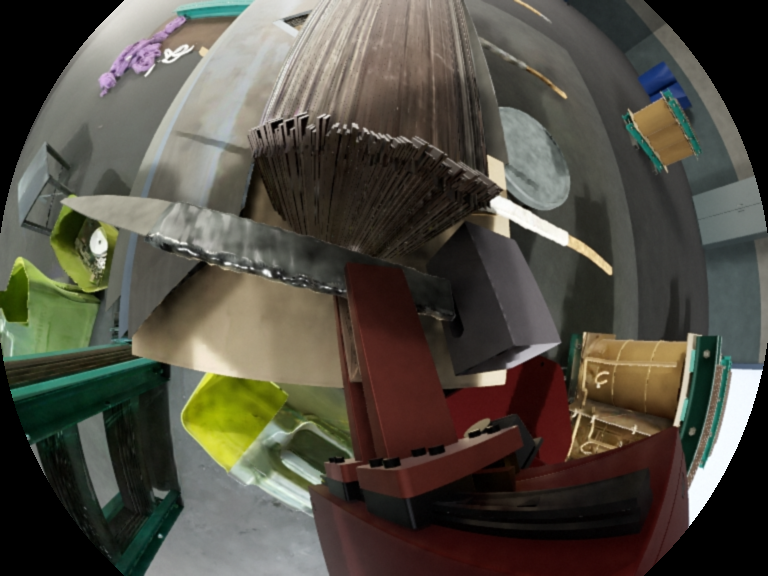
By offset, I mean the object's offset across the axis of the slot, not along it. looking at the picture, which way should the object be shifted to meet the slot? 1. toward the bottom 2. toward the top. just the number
1
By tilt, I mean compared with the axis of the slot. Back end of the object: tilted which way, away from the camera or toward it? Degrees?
Away from the camera, 6°
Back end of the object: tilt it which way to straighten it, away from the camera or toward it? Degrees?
Toward the camera, 6°
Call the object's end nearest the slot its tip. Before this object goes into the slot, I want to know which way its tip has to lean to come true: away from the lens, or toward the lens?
Away from the lens
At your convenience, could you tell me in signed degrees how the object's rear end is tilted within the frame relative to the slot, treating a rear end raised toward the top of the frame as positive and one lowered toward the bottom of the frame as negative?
+8°
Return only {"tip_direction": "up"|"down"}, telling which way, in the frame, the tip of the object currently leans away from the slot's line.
{"tip_direction": "down"}
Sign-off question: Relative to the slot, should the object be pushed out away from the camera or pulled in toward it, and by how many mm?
Out away from the camera, 2.2 mm
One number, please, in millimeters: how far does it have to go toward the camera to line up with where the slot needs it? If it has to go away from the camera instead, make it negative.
-2.2 mm
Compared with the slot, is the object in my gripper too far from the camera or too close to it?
It's too close to the camera.
